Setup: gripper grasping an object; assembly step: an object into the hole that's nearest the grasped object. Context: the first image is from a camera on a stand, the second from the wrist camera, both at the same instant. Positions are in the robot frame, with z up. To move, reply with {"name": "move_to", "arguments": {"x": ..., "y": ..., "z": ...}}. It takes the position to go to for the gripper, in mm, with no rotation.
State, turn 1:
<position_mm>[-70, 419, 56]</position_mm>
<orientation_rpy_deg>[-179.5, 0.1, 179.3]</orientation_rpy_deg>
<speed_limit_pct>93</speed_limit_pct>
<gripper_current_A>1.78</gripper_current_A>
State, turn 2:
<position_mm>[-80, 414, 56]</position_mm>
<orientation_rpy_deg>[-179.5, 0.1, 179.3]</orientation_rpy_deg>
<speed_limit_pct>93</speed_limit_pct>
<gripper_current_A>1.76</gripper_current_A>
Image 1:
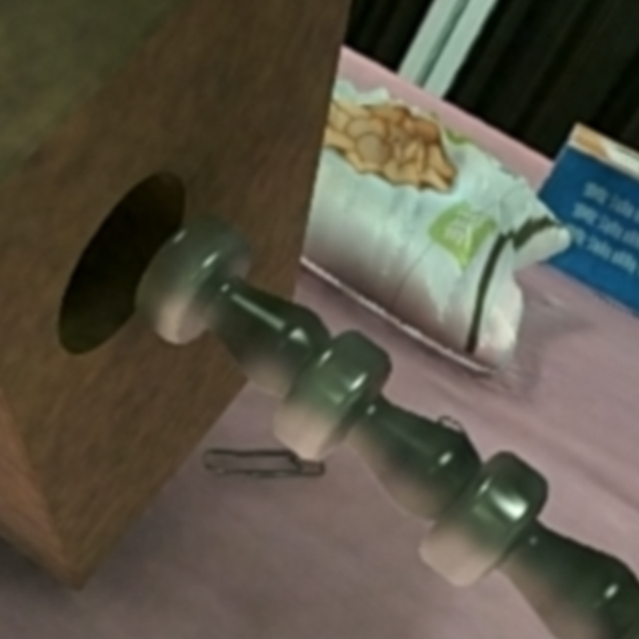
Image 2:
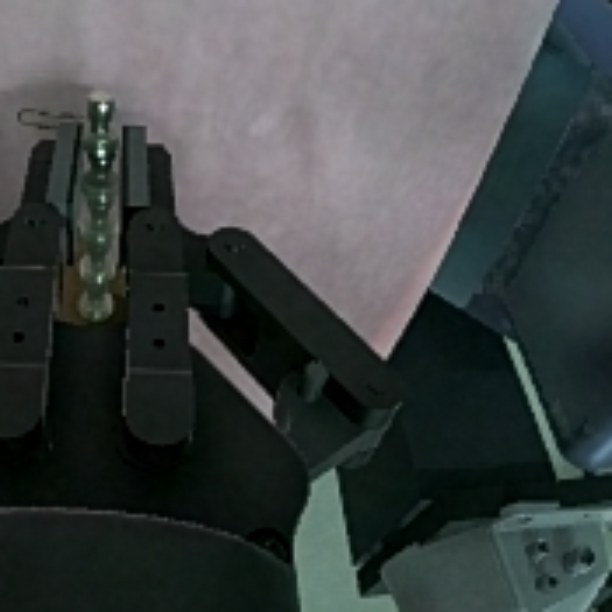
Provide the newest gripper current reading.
1.76 A
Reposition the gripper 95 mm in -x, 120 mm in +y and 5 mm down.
{"name": "move_to", "arguments": {"x": -175, "y": 534, "z": 51}}
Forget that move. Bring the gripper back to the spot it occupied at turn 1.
{"name": "move_to", "arguments": {"x": -70, "y": 419, "z": 56}}
